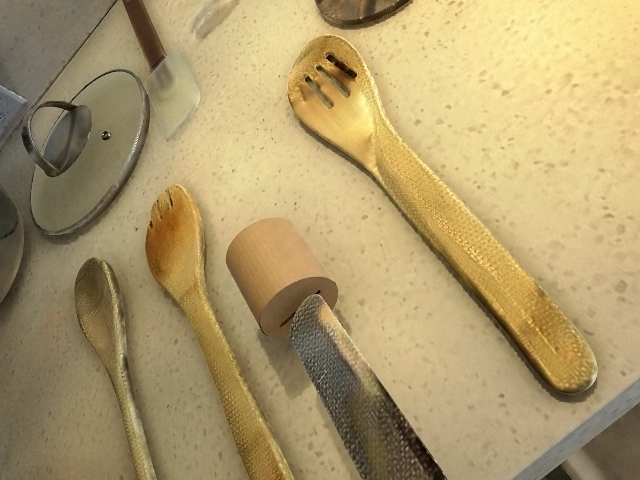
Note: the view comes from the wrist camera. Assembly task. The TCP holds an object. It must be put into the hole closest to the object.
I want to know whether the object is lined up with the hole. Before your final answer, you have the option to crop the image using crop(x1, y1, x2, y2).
crop(210, 240, 450, 480)
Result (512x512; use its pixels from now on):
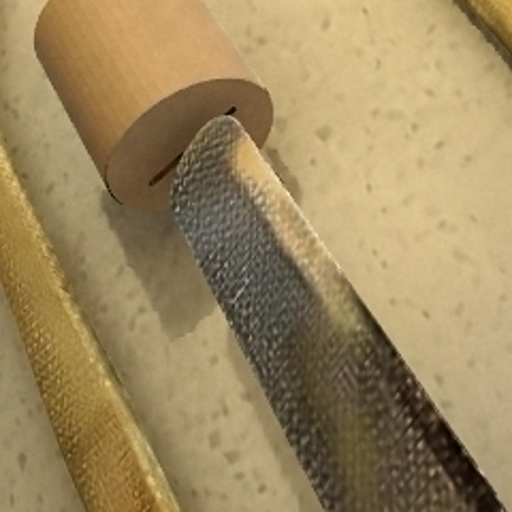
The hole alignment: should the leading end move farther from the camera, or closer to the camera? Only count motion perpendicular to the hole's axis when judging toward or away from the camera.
Farther
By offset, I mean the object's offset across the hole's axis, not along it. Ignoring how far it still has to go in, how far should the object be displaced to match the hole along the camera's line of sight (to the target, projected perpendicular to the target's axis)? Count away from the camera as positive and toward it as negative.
+5.7 mm
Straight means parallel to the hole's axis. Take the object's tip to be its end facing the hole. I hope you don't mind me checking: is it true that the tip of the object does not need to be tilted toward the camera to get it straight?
No
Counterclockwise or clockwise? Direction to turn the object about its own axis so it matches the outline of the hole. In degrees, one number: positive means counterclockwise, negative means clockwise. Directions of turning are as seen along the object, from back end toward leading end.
-13
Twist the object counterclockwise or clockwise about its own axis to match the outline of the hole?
Clockwise
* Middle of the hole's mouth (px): (192, 146)
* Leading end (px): (190, 145)
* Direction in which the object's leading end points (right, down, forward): [-0.34, -0.39, 0.85]
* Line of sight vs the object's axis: 36°
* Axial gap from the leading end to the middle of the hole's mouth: 3.5 mm
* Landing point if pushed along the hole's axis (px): (184, 135)
